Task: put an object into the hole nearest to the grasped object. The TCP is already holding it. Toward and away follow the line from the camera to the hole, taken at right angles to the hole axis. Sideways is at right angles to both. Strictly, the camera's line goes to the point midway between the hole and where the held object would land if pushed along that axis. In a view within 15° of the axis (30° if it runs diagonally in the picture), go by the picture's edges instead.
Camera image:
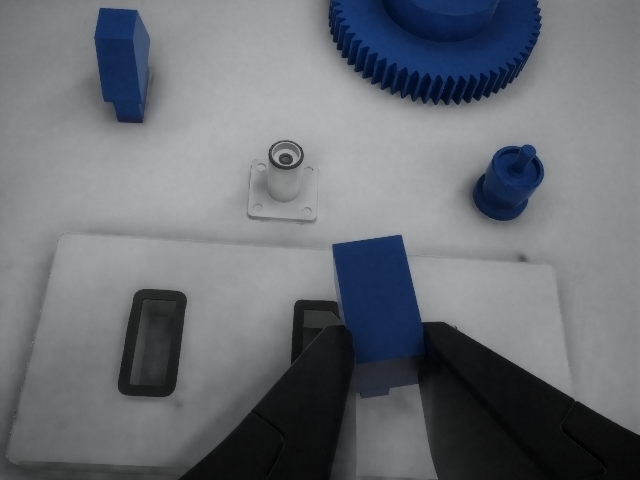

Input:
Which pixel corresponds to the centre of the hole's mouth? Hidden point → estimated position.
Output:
(324, 349)

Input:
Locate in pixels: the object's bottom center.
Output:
(373, 351)

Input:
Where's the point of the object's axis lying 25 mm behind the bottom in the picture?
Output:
(378, 302)

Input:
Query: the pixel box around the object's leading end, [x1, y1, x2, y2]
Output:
[347, 309, 397, 398]

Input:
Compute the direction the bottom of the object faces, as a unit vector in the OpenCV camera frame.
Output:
[0.04, 0.47, 0.88]

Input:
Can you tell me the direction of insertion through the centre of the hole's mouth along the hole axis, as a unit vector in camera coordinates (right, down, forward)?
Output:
[-0.09, 0.47, 0.88]

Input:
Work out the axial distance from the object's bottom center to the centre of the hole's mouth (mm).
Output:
13.3 mm

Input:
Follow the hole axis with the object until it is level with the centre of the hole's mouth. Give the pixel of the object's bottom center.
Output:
(363, 371)

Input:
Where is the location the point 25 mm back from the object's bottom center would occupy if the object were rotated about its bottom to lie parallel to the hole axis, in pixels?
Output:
(397, 302)

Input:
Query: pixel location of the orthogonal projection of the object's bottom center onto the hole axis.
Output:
(331, 328)

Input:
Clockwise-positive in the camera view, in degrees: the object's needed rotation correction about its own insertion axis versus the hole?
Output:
8°

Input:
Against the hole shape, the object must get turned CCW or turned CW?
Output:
CW

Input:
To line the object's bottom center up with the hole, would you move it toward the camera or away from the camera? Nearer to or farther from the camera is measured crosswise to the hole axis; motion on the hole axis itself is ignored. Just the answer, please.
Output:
away

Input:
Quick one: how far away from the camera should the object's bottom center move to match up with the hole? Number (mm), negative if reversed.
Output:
1.2

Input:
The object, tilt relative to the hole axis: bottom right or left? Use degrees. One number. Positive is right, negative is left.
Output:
7

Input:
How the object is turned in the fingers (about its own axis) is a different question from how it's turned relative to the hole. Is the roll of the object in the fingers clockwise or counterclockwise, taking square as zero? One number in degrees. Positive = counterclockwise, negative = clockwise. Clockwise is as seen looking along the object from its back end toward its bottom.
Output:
6
